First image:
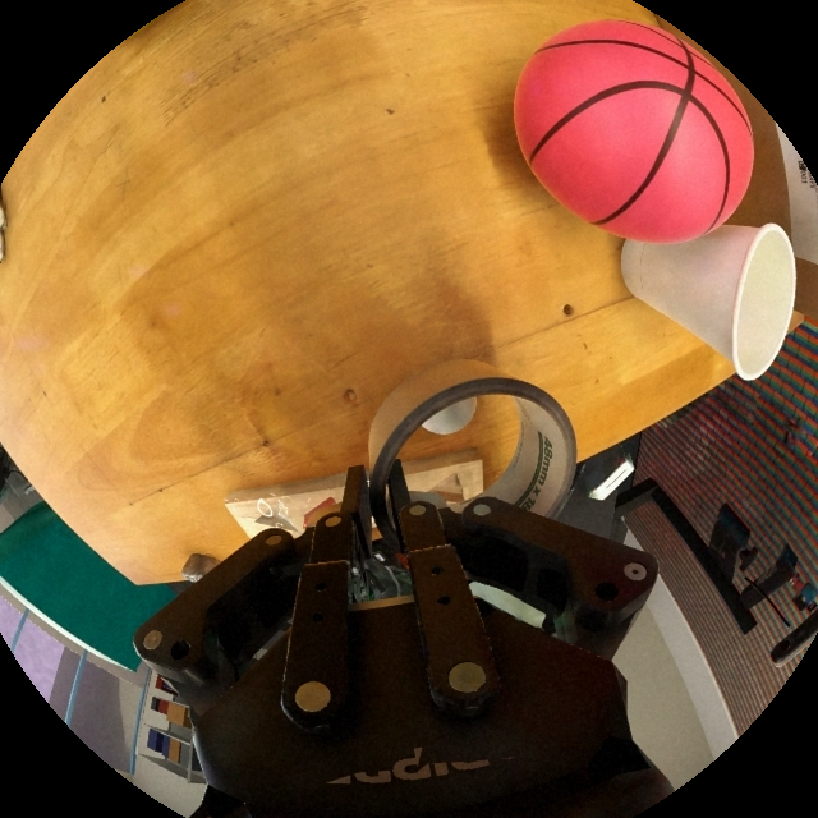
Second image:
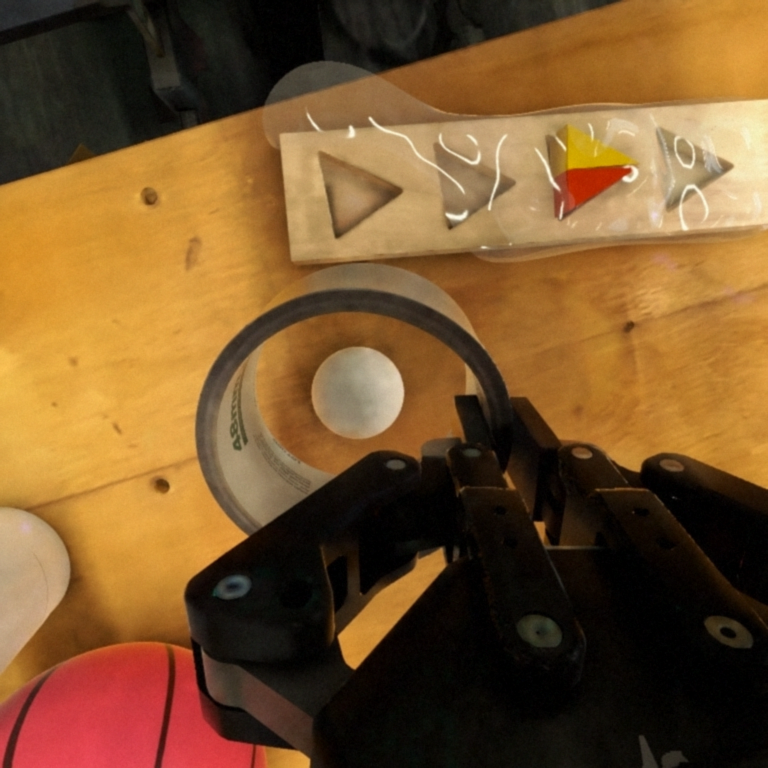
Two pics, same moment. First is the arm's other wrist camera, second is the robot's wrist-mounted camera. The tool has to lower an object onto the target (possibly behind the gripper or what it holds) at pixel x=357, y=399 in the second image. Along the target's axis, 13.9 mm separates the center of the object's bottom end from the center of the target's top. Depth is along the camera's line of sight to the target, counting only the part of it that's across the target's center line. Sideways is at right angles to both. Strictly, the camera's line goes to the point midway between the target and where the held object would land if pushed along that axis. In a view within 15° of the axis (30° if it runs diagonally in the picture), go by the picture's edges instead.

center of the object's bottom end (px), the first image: (454, 444)
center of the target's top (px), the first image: (450, 418)
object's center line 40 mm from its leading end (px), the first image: (479, 480)
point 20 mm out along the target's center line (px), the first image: (458, 439)
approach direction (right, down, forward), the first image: [-0.10, -0.52, 0.85]
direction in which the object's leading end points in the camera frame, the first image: [-0.14, -0.29, 0.95]
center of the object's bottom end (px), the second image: (359, 384)
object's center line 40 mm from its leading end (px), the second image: (351, 430)
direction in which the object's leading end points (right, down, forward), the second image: [0.01, -0.35, 0.94]
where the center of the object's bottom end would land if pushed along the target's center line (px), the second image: (359, 380)
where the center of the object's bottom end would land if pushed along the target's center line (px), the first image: (449, 429)
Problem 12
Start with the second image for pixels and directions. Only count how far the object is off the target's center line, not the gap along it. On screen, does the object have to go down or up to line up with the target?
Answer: Down
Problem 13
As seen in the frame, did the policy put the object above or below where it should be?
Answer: Above
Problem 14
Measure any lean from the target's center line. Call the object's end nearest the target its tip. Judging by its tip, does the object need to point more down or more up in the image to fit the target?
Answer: down
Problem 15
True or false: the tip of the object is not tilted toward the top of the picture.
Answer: False
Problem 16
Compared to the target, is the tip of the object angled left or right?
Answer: Right.
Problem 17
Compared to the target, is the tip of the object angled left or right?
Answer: Right.
